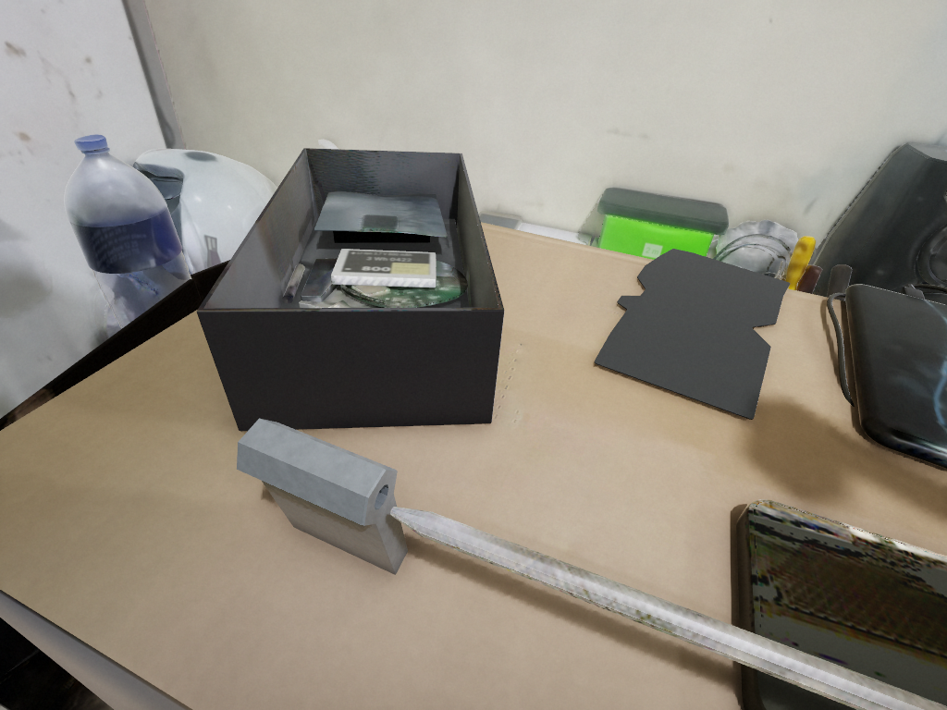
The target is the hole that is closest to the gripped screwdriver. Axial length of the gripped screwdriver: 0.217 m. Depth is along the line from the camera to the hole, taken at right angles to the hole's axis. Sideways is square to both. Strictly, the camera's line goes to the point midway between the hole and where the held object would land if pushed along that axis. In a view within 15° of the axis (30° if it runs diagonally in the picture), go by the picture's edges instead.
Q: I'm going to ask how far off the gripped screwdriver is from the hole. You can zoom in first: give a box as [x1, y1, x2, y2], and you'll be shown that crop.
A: [300, 420, 470, 590]
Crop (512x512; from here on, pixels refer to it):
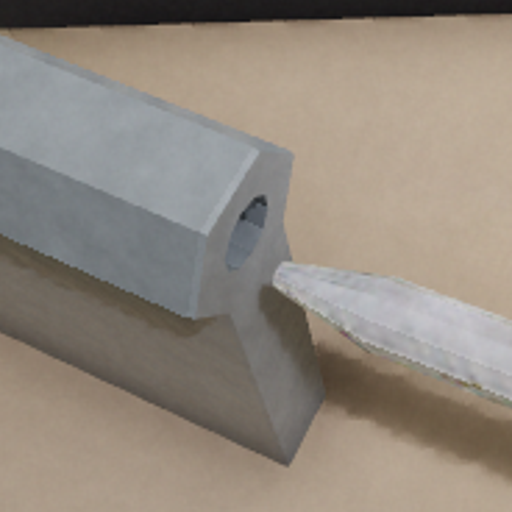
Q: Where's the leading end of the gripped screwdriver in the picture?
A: (279, 274)
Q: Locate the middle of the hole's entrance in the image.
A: (246, 233)
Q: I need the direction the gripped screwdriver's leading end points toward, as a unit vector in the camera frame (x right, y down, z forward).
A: [-0.92, -0.24, 0.30]
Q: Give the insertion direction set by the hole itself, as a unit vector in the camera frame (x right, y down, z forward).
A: [-0.92, -0.28, 0.28]
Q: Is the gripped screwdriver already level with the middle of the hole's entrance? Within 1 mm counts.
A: no
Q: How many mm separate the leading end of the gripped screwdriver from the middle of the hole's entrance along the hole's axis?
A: 4 mm
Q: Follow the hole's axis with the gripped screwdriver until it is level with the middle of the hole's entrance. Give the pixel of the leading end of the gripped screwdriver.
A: (229, 253)
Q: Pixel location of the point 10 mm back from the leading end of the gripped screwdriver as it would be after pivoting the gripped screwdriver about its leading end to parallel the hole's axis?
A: (397, 325)
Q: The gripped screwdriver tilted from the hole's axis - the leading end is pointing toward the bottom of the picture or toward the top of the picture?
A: down
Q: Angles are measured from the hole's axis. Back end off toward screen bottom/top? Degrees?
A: Toward screen top, 2.0°
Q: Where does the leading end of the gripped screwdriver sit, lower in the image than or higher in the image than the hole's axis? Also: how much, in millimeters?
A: 2 mm lower
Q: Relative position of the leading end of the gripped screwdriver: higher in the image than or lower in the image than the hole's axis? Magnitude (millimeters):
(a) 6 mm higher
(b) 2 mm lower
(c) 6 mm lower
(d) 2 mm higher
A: b
